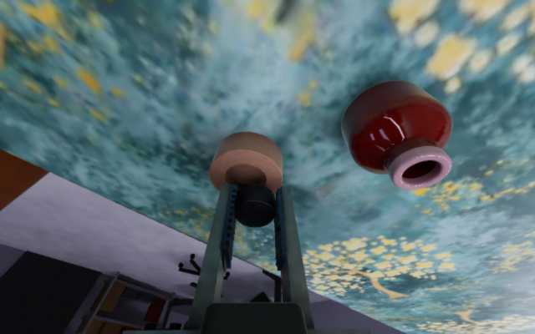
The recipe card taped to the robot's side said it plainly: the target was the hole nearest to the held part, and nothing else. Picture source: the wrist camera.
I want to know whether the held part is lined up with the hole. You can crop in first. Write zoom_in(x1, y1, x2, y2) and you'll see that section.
zoom_in(200, 130, 310, 240)
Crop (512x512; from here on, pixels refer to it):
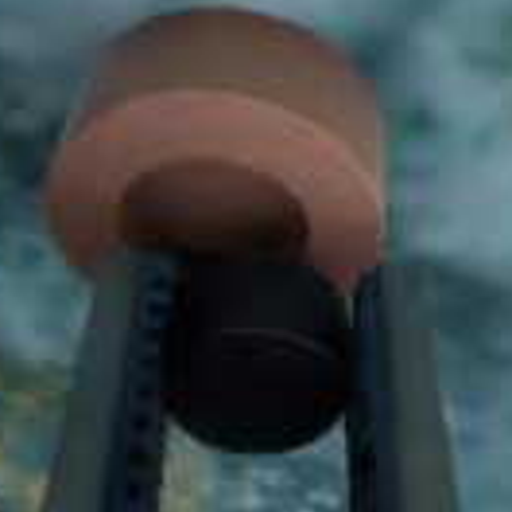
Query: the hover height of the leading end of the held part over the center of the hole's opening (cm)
1.20 cm
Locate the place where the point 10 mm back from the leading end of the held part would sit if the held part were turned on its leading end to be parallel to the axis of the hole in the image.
(250, 381)
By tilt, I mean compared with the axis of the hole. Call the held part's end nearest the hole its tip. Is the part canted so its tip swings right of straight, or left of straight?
Left
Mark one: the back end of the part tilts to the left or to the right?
right
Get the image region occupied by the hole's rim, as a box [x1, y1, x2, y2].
[116, 157, 309, 294]
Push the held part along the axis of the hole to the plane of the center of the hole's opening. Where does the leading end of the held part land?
(267, 259)
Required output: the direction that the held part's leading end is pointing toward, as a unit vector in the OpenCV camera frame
[-0.03, -0.57, 0.82]
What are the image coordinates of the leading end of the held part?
(258, 322)
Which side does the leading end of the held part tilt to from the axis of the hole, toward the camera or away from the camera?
Away
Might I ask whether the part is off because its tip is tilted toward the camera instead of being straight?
No
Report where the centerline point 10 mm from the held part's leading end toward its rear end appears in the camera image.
(257, 375)
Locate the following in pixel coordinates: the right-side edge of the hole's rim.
(308, 246)
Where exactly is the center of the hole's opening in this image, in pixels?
(212, 230)
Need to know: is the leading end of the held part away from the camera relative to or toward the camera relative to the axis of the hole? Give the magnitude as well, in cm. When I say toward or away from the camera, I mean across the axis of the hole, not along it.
Away, 0.45 cm
